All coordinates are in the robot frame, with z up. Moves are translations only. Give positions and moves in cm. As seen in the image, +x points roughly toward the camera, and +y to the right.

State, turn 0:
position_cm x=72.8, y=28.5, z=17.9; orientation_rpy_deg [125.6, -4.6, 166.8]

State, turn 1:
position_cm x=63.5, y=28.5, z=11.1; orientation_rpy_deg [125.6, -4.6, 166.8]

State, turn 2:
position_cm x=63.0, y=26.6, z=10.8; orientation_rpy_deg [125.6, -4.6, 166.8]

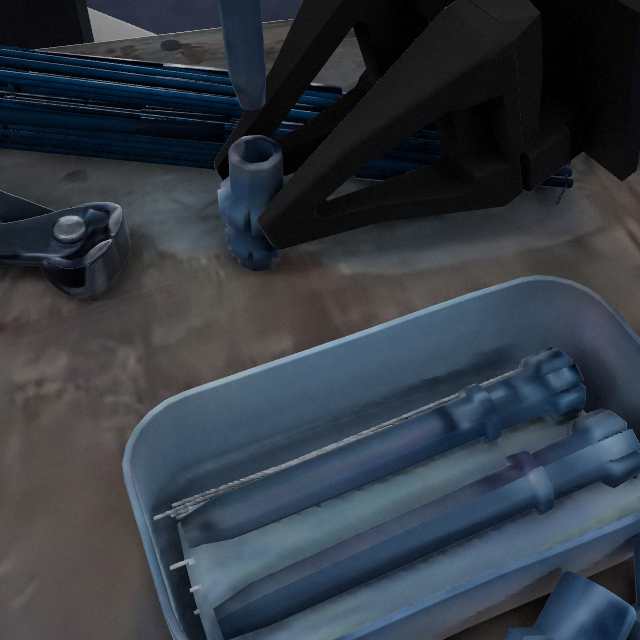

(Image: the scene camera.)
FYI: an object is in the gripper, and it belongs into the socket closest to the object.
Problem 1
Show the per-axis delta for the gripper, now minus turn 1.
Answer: x=-0.5, y=-1.9, z=-0.3

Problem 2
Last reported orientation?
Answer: [125.6, -4.6, 166.8]

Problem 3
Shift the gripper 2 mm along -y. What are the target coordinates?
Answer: x=63.0, y=26.4, z=10.8

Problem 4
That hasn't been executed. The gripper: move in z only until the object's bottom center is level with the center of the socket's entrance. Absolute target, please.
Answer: x=63.0, y=26.6, z=9.2
